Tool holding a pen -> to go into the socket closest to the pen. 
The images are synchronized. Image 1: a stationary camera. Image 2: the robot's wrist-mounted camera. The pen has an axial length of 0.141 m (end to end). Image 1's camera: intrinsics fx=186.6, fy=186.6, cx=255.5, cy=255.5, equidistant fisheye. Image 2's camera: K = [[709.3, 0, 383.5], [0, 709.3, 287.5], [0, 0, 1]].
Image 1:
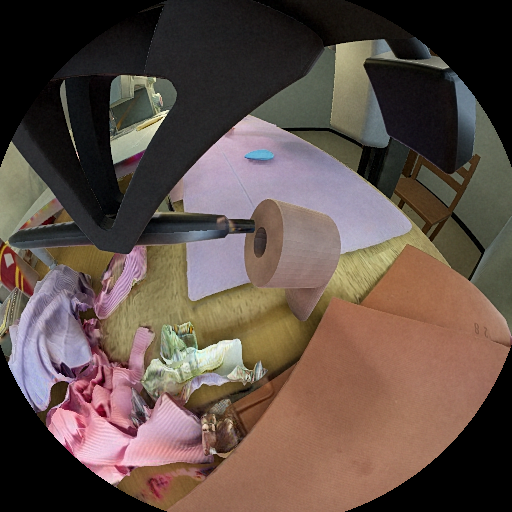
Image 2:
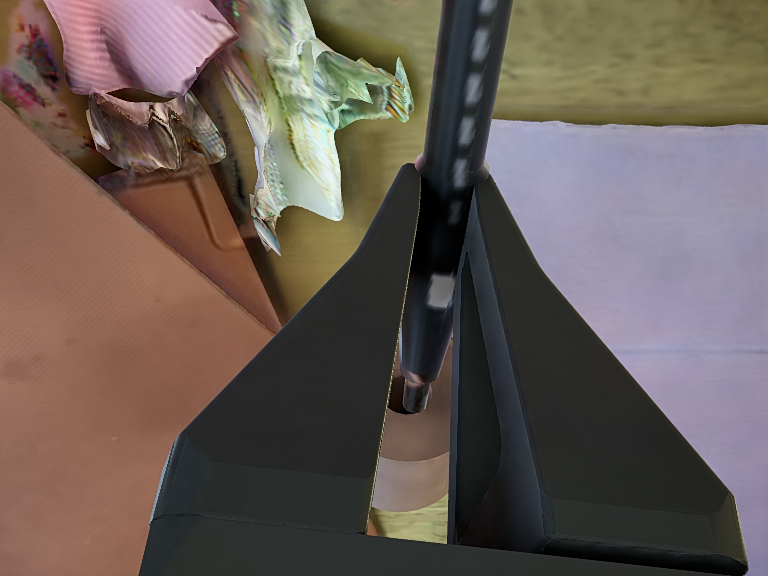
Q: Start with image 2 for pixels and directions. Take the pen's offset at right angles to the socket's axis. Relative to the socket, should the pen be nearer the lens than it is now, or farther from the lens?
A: Farther
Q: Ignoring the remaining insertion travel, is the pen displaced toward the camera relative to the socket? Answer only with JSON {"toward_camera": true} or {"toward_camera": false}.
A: {"toward_camera": true}
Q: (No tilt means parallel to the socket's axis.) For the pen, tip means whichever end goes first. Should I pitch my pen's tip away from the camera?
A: Yes.
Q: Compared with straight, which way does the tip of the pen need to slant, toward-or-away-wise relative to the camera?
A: Away from the camera
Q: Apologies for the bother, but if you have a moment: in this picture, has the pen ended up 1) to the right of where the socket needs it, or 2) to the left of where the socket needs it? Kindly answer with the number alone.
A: 1
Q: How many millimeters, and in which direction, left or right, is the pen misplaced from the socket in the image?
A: 2.7 mm, right
